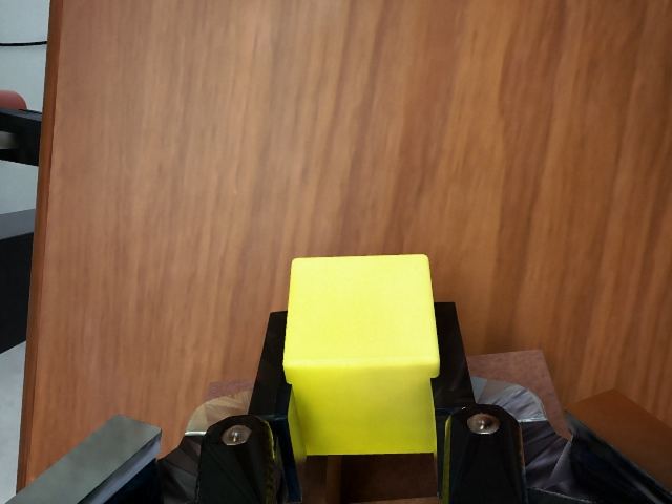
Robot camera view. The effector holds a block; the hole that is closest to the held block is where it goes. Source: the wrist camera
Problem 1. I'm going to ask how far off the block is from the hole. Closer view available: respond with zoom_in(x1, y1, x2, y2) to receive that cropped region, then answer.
zoom_in(240, 144, 600, 504)
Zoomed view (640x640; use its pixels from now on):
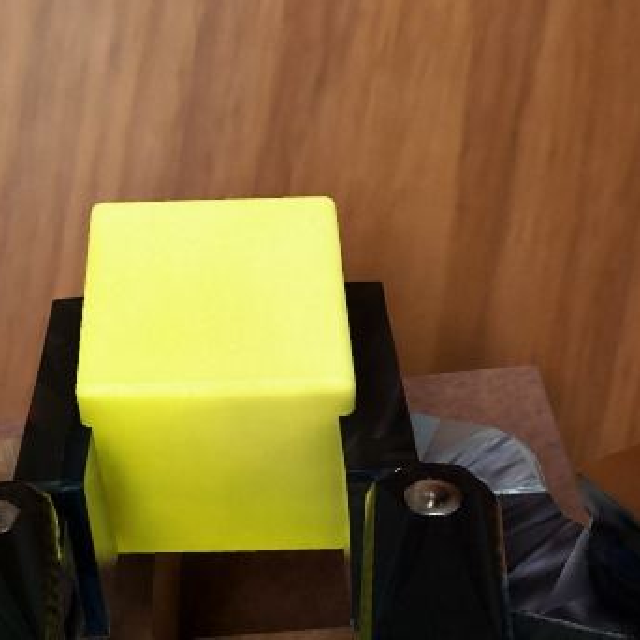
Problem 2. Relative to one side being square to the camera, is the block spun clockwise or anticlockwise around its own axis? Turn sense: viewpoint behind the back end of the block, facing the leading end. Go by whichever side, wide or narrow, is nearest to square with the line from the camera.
Clockwise
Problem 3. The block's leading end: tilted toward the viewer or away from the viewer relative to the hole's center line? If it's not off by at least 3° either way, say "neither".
Away
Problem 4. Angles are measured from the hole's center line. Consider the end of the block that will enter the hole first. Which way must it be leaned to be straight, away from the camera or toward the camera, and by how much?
Toward the camera, 11°
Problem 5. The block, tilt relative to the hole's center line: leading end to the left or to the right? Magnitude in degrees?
5° left
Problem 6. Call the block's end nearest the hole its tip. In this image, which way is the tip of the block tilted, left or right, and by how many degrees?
Left, 5 degrees
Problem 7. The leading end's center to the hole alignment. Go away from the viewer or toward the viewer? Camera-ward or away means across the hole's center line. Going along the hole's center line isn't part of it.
Toward
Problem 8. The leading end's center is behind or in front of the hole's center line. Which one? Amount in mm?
2 mm behind
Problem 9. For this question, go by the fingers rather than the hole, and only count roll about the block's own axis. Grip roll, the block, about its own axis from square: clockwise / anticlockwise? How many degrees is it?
0°
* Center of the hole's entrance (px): (275, 529)
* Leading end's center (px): (226, 451)
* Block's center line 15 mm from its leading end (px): (222, 370)
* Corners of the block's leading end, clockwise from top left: (117, 362), (334, 357), (353, 554), (103, 557)
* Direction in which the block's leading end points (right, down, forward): [0.06, 0.76, 0.65]
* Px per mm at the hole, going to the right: 7.8
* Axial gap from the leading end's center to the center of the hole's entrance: 13 mm
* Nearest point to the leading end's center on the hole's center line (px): (262, 453)
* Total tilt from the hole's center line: 12°
